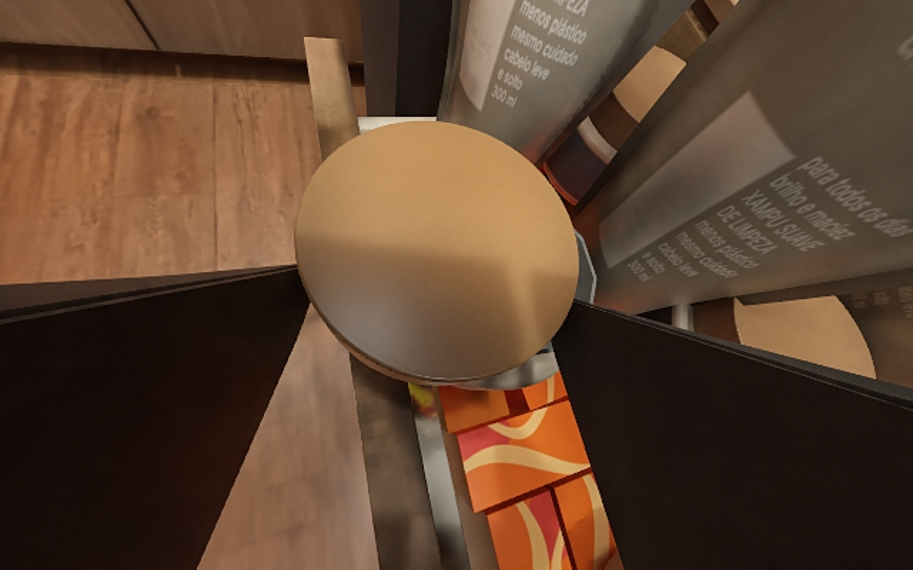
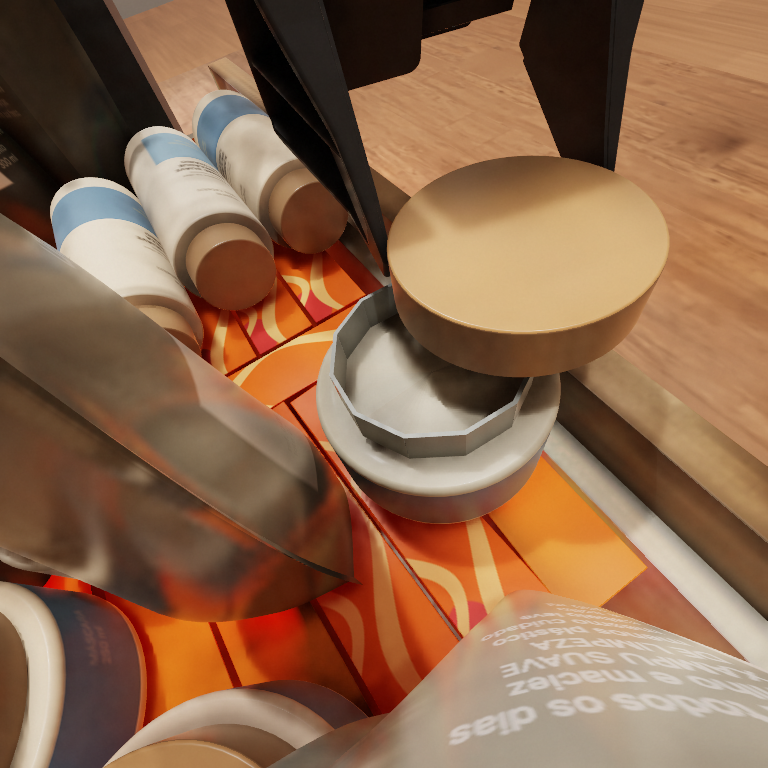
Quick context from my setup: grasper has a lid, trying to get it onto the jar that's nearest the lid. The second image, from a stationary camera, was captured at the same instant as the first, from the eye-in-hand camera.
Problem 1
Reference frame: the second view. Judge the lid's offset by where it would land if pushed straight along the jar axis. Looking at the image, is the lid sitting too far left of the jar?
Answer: No
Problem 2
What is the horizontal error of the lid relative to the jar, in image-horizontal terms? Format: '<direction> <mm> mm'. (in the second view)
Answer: right 26.1 mm
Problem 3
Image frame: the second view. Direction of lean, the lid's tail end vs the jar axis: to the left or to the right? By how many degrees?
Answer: 0°
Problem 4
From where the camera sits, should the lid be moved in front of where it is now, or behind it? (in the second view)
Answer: in front
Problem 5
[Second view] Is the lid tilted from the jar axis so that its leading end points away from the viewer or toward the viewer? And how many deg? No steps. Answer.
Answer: 0°
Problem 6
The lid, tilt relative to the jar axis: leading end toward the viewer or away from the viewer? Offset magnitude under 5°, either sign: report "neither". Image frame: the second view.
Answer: neither
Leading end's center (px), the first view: (438, 260)
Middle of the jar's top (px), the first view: (516, 265)
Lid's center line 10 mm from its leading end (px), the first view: (444, 247)
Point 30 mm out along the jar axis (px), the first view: (557, 226)
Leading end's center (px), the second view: (511, 279)
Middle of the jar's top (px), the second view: (428, 344)
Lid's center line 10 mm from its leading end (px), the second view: (514, 255)
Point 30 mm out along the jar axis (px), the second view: (421, 277)
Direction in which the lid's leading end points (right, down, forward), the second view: [0.16, 0.53, 0.83]
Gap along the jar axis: 10.7 mm
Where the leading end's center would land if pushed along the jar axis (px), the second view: (508, 302)
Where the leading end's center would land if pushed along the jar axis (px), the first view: (433, 272)
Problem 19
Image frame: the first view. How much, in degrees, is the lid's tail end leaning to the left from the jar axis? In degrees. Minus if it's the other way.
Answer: 0
